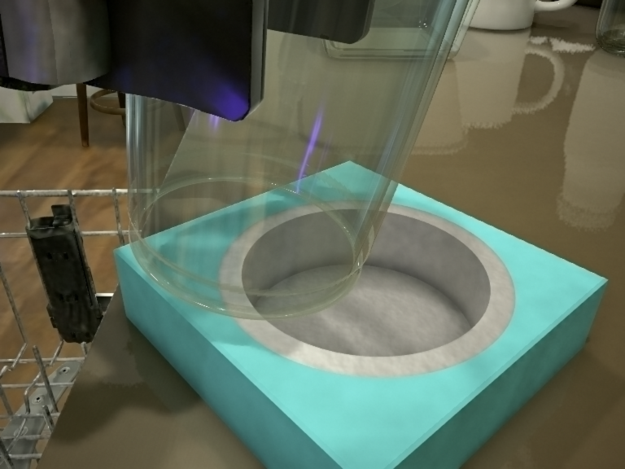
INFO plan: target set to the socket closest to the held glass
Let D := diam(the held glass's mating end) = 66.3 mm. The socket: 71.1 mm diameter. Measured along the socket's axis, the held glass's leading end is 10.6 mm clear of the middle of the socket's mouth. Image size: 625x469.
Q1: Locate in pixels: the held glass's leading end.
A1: (249, 239)
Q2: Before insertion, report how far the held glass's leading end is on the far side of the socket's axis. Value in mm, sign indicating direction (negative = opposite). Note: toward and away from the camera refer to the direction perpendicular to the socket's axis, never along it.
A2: -1.9
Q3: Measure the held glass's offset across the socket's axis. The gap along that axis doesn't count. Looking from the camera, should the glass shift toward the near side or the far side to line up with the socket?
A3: Far side
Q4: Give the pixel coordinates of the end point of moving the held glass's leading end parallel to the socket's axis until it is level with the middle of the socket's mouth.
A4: (250, 270)
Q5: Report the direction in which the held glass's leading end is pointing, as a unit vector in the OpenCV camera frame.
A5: [-0.22, 0.80, 0.57]
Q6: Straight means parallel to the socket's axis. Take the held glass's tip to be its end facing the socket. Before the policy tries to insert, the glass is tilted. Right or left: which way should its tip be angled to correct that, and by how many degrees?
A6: Right, 11 degrees
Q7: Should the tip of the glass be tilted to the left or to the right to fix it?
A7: The tip should be tilted to the right.
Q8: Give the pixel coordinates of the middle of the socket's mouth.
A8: (364, 269)
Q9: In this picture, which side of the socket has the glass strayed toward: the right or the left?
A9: It has strayed toward the left.
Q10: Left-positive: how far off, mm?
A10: 32.9 mm
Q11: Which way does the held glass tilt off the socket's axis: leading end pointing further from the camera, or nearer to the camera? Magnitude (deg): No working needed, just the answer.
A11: Further, 3°
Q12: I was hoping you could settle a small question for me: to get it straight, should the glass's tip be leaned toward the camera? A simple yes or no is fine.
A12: Yes
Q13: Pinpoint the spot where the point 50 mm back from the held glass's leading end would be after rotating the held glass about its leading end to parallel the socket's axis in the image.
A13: (241, 57)
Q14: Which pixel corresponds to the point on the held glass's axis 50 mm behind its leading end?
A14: (283, 66)
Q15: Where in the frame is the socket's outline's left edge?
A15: (242, 266)
